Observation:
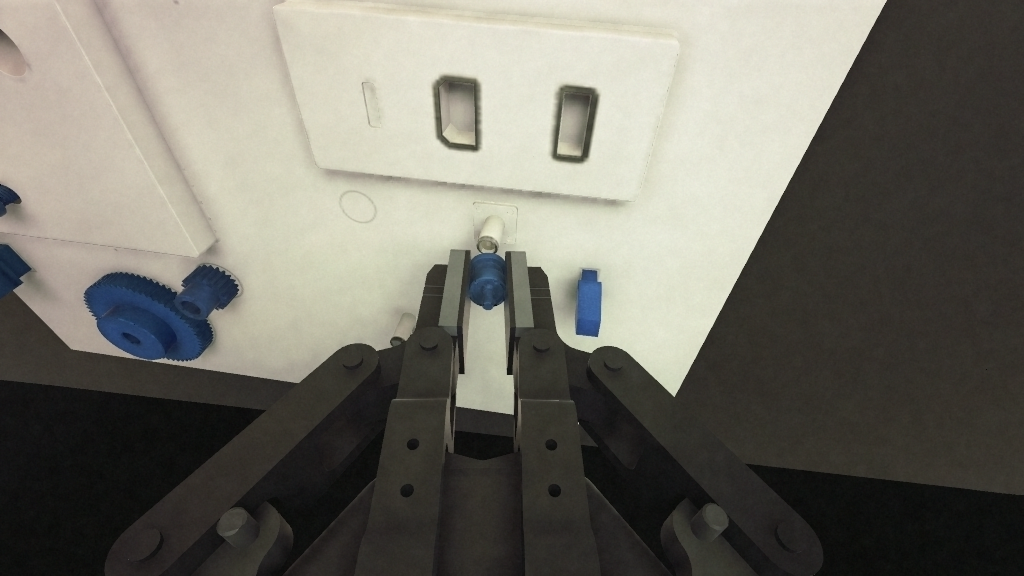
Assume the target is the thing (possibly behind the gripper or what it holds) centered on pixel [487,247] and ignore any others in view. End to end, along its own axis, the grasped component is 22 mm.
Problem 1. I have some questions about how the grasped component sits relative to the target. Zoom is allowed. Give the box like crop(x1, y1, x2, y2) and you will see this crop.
crop(430, 230, 540, 340)
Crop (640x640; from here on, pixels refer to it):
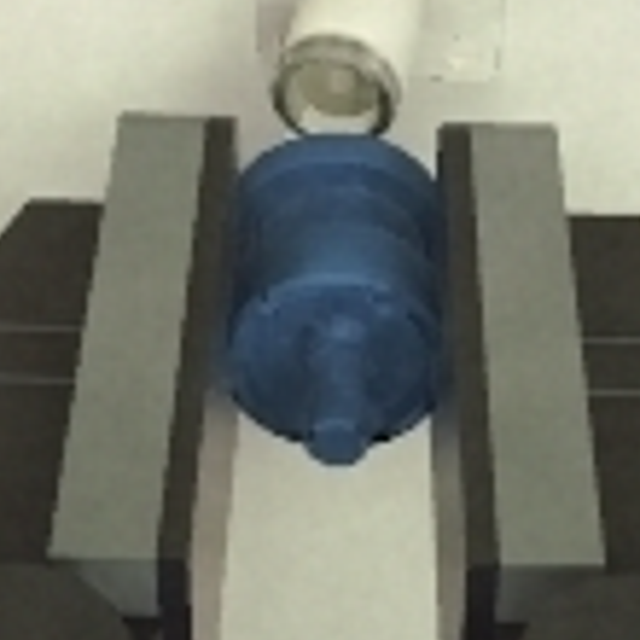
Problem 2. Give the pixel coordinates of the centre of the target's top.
(332, 101)
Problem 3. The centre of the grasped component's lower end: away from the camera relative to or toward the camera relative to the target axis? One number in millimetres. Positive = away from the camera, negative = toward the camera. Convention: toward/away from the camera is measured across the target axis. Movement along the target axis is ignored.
3.0
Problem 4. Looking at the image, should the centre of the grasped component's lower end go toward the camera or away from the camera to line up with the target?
Toward
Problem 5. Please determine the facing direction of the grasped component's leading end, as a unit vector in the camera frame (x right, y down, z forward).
[-0.04, -0.63, 0.78]
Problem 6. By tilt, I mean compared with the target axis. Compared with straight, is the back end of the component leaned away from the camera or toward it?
Toward the camera
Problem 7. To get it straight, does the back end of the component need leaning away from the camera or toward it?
Away from the camera
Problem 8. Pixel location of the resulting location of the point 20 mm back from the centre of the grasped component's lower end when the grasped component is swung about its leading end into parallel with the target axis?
(274, 437)
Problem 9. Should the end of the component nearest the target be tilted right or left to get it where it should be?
right
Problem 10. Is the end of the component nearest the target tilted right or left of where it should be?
left
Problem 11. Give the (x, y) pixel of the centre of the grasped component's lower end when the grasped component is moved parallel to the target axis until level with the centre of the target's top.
(357, 146)
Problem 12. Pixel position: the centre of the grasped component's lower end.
(337, 217)
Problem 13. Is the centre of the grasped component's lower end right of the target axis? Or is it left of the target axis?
Right
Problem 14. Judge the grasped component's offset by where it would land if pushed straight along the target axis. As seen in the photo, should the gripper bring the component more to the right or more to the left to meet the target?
It should bring it more to the left.
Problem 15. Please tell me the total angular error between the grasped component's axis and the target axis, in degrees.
10°
